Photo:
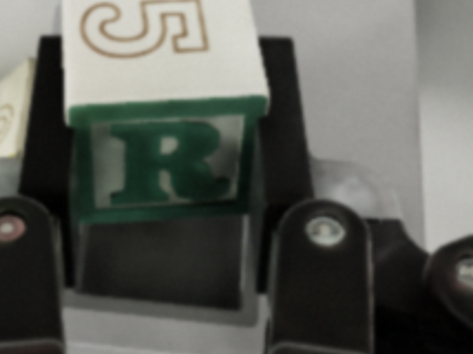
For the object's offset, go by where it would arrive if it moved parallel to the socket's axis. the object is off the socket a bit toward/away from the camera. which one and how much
away, 4.9 mm
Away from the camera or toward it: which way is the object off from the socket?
away
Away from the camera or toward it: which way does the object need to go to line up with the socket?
toward
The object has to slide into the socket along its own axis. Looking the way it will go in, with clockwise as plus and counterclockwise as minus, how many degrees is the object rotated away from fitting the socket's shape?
-10°
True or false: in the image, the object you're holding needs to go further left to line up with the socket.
False
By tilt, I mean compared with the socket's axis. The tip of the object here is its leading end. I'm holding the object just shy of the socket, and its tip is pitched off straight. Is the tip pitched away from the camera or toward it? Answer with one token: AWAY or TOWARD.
TOWARD
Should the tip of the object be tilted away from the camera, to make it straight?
Yes
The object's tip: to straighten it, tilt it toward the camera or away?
Away, by 12°.
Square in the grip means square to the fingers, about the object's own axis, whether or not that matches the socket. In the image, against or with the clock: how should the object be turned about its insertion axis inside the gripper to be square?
with the clock
